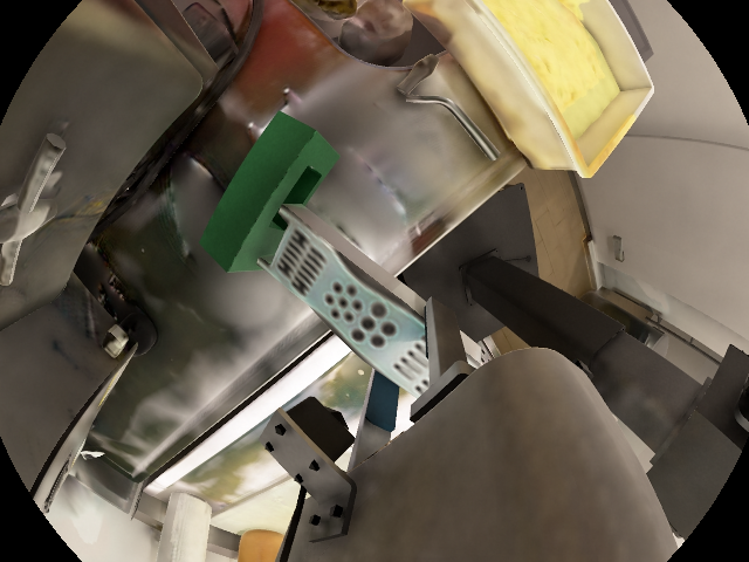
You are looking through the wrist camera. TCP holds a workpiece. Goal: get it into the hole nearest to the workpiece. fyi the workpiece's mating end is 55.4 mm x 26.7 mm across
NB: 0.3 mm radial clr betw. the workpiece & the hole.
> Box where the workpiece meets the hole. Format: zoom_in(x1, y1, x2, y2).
zoom_in(180, 40, 540, 400)
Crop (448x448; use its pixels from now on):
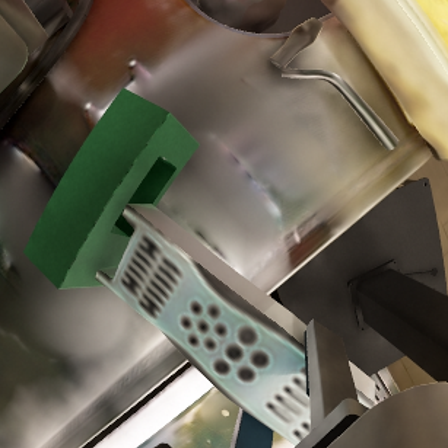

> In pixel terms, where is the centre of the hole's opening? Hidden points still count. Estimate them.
[143, 198]

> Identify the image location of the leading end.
[121, 241]

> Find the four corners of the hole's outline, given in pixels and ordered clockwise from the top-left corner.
[160, 154], [177, 167], [130, 237], [108, 233]

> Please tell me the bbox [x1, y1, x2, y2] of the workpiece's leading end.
[92, 202, 152, 279]

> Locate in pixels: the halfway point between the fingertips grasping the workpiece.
[287, 377]

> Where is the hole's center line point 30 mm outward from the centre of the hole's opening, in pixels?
[178, 224]

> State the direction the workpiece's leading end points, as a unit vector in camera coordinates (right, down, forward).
[-0.77, -0.62, 0.13]

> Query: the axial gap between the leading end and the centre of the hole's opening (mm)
5.4 mm

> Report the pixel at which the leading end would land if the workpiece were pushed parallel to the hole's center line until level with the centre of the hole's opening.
[115, 236]

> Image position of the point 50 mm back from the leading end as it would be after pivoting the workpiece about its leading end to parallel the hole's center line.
[180, 289]

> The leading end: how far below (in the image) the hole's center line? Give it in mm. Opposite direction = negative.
+29.5

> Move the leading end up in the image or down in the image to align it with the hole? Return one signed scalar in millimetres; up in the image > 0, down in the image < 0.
+29.5

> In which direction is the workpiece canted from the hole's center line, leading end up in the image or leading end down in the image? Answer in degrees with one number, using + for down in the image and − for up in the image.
-1.2

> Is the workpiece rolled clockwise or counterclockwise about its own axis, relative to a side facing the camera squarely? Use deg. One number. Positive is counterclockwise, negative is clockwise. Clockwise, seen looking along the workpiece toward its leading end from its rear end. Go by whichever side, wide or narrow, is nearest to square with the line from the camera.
+30.3

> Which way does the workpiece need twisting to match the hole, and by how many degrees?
Clockwise, 14.5°

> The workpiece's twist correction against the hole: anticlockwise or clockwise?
The twist correction is clockwise.

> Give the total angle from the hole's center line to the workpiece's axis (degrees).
1.2°
